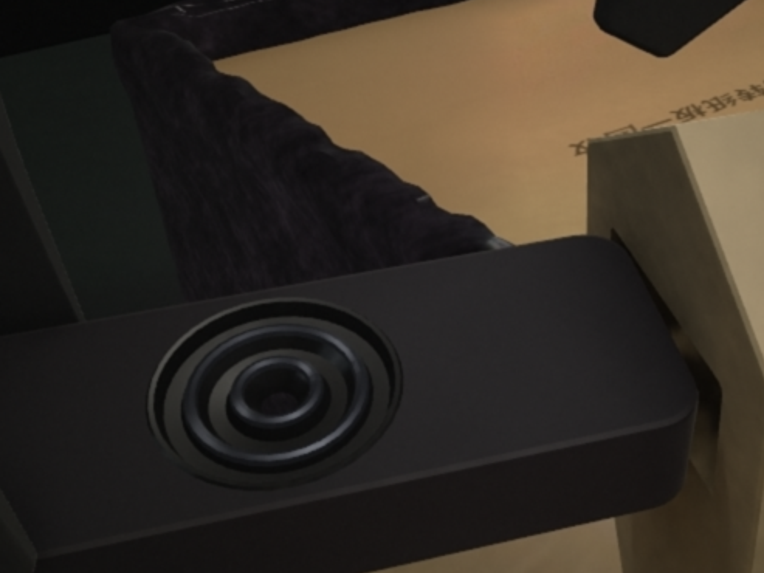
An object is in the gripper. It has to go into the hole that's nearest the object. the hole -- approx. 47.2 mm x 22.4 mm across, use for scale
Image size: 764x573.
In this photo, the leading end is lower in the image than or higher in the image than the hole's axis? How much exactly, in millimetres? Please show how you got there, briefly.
Leading end at (658, 354), hole at (658, 351)
Gap along the axis ≈ 0.4 mm
Pushed straight in, it lands at (660, 353)
Its miss has a component of 2.8 px down in the image
Scale that way ≈ 6.0 px/mm
Offset = 2.8 / 6.0 = 0.5 mm
Answer: 0.5 mm lower
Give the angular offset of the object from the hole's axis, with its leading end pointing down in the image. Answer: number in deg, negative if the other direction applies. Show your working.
Leading end at (658, 354)
50 mm back along its center line: (362, 410)
If it were straight, that would be at (363, 417)
The difference has a component of 7.2 px up in the image
At about 6.35 px/mm, that's 7.2 / 6.35 = 1.1 mm
Its rear end leans asin(1.1 / 50) = 1° that way, so its leading end points down in the image
Answer: 1
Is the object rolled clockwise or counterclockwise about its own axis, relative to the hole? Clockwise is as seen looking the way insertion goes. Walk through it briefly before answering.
Across its leading end, its midline runs from (620, 279) to (701, 440)
Matched to the hole, that would run from (619, 291) to (703, 427)
So it's rolled about 8° clockwise
Answer: Clockwise
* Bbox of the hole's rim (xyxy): [607, 223, 723, 496]
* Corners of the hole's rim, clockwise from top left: (610, 223), (723, 388), (712, 496), (607, 323)
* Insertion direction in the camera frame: [0.96, -0.19, 0.20]
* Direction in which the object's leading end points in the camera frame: [0.97, -0.16, 0.20]
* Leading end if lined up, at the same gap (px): (656, 352)
